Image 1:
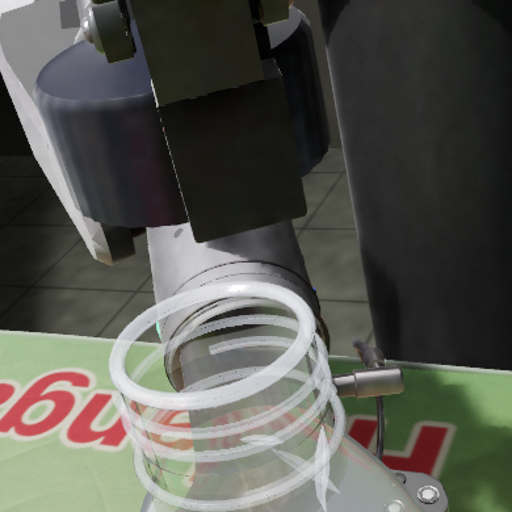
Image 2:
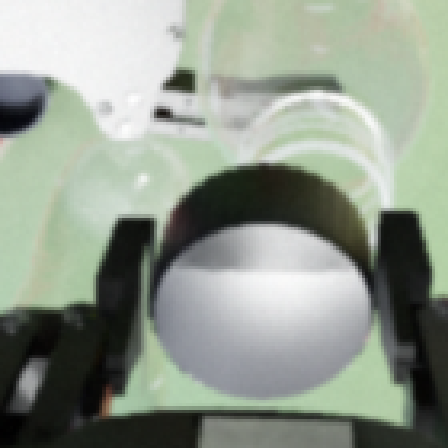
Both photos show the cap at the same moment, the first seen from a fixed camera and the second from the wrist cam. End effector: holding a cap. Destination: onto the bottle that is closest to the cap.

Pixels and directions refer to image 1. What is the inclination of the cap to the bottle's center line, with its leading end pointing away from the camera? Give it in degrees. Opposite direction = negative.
0
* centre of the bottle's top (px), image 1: [209, 334]
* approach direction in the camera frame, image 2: [-0.02, -0.36, 0.93]
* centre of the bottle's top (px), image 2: [315, 210]
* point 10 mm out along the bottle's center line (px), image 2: [316, 238]
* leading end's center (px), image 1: [200, 161]
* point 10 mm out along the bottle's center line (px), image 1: [193, 280]
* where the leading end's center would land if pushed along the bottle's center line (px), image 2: [270, 186]
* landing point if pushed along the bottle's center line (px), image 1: [235, 294]
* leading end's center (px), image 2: [266, 253]

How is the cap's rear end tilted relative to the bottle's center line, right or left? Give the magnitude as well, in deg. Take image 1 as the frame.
1 deg left

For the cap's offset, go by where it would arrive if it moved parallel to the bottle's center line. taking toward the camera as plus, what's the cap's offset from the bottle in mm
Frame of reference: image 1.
-10 mm

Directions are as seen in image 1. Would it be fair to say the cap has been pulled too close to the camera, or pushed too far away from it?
pushed
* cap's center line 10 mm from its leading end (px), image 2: [264, 287]

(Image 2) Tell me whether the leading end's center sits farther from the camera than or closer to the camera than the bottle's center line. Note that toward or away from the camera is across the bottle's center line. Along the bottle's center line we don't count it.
closer

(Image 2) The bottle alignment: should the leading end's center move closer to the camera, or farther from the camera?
farther

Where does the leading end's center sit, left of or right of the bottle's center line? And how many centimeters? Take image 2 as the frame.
1.0 cm left
